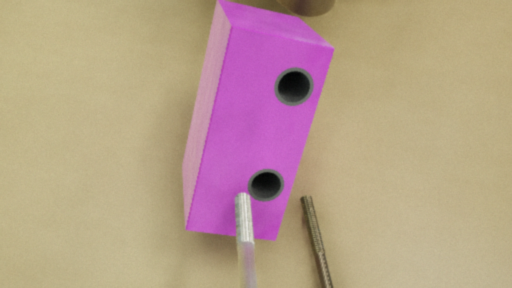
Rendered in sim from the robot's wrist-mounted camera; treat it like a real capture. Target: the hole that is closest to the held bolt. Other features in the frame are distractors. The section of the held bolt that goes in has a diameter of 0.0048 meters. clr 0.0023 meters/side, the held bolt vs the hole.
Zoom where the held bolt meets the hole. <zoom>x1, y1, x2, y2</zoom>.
<zoom>170, 130, 310, 270</zoom>
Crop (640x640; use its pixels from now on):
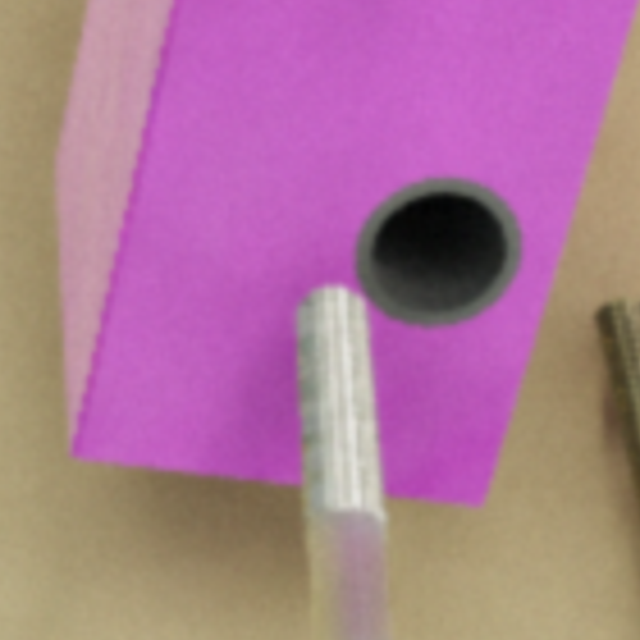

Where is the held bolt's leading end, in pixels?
(331, 311)

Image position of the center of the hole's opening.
(438, 253)

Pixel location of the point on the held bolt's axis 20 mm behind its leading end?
(343, 493)

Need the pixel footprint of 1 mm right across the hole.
14.8

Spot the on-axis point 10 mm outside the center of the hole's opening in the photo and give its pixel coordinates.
(465, 330)

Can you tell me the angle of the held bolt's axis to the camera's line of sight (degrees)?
32

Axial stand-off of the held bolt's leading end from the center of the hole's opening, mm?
2.7 mm

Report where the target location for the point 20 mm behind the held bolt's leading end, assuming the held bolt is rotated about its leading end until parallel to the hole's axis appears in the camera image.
(375, 485)

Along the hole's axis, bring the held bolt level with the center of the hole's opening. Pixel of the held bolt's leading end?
(326, 291)

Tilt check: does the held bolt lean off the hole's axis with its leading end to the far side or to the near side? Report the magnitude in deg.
0 deg

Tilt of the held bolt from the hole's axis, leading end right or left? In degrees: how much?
6 deg right

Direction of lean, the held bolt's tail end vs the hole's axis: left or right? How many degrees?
6 deg left
